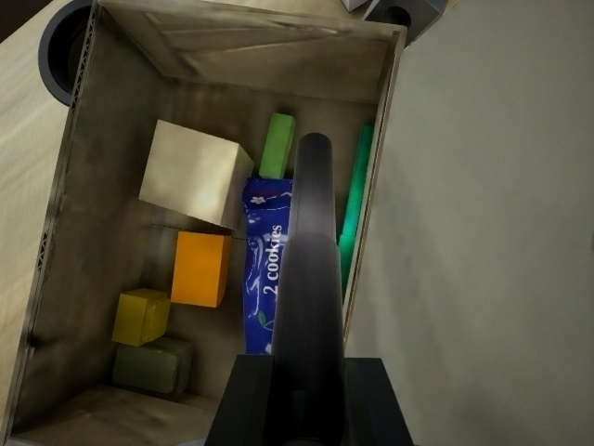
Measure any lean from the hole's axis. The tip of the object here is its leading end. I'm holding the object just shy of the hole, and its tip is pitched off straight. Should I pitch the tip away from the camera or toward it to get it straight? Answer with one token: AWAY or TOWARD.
TOWARD
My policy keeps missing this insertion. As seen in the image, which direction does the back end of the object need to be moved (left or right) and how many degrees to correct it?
Left, 13 degrees
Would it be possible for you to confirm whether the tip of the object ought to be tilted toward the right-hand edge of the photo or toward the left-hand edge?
It ought to be tilted toward the right-hand edge.
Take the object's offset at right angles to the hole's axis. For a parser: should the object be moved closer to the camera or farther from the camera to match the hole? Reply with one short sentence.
It should be moved farther from the camera.
